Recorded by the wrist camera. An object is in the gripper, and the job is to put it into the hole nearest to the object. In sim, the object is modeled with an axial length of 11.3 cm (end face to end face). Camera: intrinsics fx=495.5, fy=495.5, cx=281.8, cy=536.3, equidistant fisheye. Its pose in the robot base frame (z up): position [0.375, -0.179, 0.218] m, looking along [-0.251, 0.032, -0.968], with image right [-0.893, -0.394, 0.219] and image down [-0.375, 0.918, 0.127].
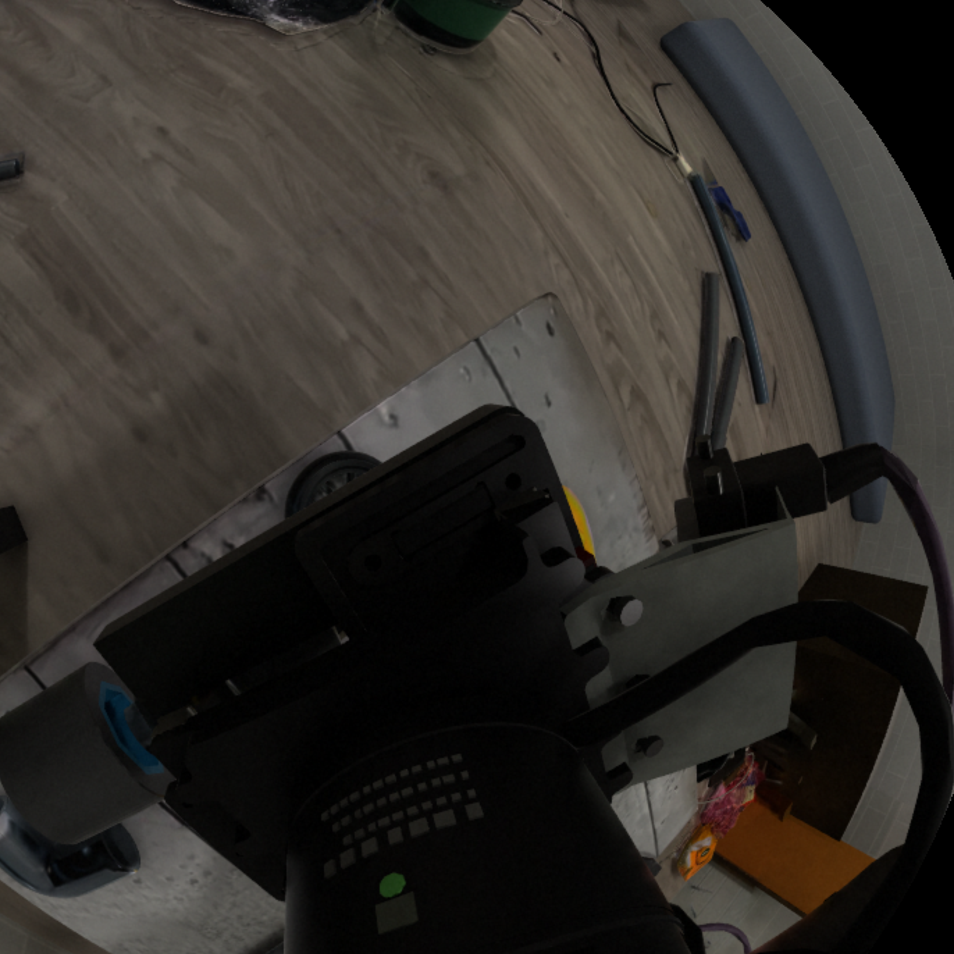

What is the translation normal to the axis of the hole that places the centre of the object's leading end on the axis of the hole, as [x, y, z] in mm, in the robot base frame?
[2.6, -1.9, -1.1]
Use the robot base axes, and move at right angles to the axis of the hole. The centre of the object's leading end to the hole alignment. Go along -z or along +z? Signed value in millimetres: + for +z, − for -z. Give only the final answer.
-1.1
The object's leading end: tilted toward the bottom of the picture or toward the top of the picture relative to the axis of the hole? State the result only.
down
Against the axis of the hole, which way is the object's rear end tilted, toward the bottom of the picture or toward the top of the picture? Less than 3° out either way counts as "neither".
up
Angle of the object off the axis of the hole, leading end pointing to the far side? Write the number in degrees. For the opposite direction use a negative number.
-2
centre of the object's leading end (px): (142, 732)
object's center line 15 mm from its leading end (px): (175, 709)
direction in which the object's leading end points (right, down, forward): [-0.79, 0.58, -0.17]
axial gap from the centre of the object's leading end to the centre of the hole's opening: 2.4 mm
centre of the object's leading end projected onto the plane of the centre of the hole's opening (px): (137, 735)
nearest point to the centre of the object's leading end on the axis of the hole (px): (137, 724)
